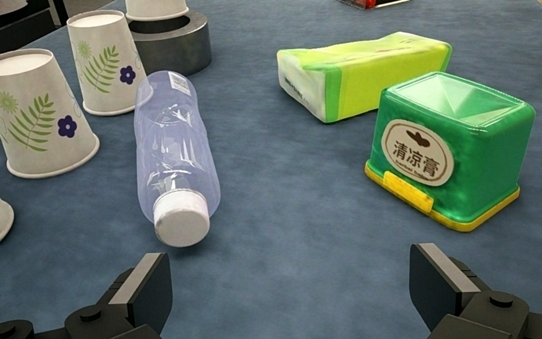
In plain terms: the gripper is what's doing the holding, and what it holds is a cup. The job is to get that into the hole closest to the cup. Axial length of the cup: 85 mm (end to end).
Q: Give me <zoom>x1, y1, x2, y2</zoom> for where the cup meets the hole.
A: <zoom>100, 0, 220, 120</zoom>
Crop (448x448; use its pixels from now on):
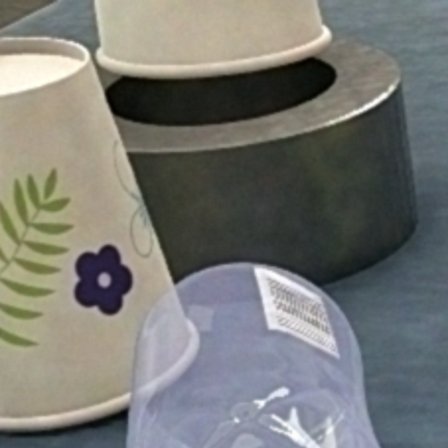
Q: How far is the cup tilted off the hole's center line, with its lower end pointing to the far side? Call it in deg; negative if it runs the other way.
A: -4.0
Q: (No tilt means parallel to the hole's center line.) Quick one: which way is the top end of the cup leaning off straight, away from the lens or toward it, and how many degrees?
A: Away from the lens, 4.0°
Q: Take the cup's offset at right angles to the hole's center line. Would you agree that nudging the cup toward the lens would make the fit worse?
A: No
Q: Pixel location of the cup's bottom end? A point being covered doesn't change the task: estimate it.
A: (212, 53)
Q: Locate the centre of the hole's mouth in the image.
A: (216, 86)
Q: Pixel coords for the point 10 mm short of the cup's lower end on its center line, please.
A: (206, 20)
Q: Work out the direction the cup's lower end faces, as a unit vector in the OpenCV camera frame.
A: [0.05, 0.84, 0.54]
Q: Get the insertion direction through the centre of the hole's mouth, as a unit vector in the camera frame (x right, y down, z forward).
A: [0.04, 0.80, 0.60]
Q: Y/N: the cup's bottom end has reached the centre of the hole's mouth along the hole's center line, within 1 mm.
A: No
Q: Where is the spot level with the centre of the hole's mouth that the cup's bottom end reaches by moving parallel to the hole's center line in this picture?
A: (218, 82)
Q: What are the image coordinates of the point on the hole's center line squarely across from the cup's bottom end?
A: (210, 56)
